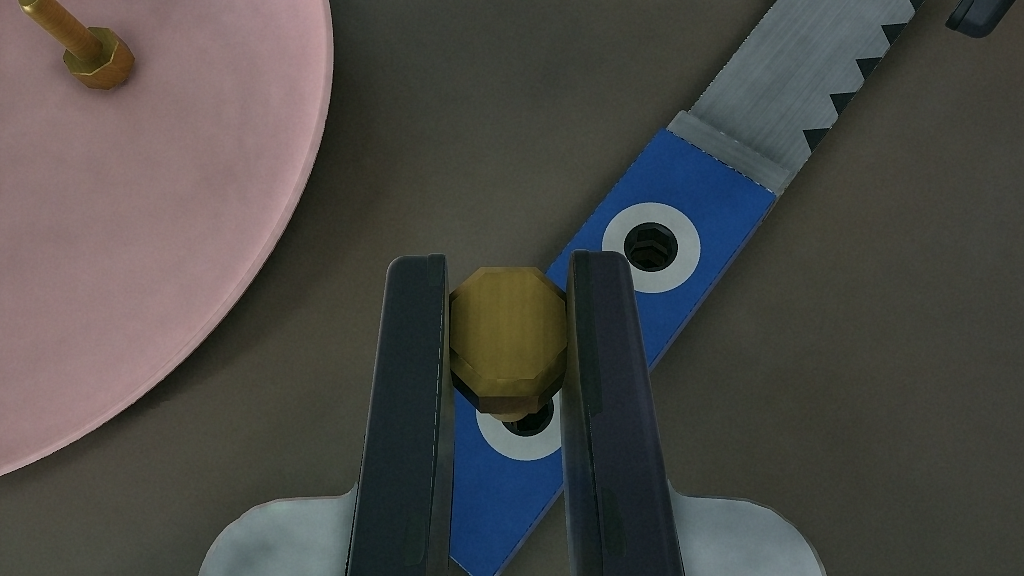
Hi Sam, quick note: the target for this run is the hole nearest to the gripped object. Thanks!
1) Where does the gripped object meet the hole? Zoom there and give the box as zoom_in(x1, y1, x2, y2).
zoom_in(420, 310, 600, 490)
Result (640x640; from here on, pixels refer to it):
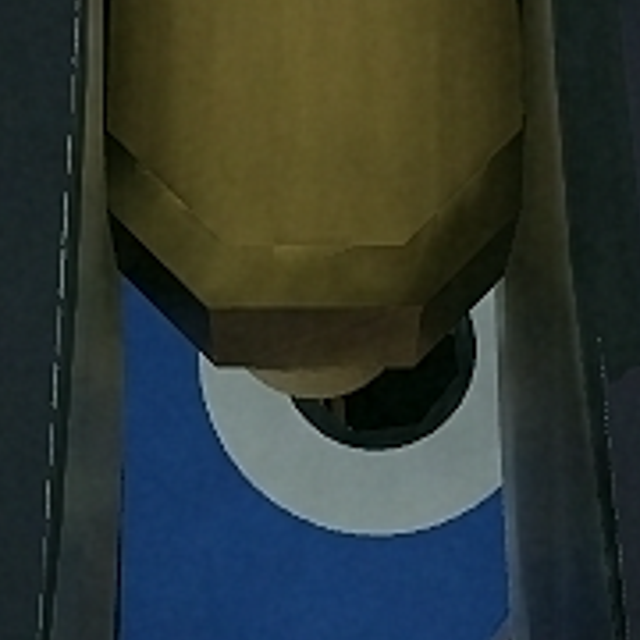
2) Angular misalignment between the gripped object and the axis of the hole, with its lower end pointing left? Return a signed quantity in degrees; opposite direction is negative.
7
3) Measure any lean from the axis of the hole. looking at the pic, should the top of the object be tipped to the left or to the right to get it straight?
left
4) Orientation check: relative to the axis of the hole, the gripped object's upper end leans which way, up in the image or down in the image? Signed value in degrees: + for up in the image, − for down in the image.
8
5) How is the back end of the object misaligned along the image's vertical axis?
Tilted up
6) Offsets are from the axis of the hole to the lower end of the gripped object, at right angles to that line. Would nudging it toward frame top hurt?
No
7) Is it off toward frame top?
No
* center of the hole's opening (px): (376, 347)
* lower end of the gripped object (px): (315, 319)
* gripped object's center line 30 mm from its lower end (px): (314, 58)
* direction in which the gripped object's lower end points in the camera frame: [0.00, 0.43, 0.90]
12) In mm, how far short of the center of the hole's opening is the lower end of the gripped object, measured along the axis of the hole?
Can't tell exactly when looking along the axis: about 27 to 42 mm. A side view would help.
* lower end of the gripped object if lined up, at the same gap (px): (295, 251)
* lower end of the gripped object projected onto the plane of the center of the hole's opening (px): (391, 399)
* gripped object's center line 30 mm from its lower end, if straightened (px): (195, 193)
